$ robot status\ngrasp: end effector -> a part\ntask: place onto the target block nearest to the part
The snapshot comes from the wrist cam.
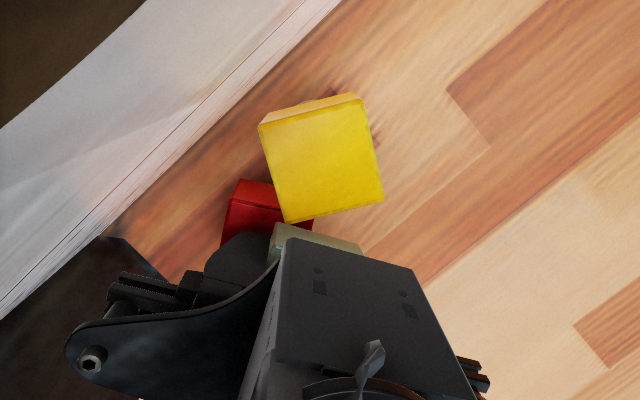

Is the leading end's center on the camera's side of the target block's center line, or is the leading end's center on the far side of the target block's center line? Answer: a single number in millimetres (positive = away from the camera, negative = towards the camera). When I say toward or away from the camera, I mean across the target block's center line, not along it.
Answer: 4.8
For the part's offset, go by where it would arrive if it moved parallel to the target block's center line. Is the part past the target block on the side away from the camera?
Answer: Yes
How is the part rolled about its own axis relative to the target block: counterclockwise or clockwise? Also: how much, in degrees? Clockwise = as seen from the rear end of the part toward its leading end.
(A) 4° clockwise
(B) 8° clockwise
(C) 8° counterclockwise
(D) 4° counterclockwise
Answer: A
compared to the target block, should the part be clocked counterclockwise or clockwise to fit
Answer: counterclockwise
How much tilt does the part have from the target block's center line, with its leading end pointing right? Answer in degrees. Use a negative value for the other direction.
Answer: -1
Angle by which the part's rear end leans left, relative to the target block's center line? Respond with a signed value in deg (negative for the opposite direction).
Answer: -1
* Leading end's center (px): [305, 272]
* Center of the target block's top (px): [263, 246]
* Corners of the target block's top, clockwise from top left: [228, 197], [315, 216], [296, 292], [213, 275]
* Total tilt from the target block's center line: 6°
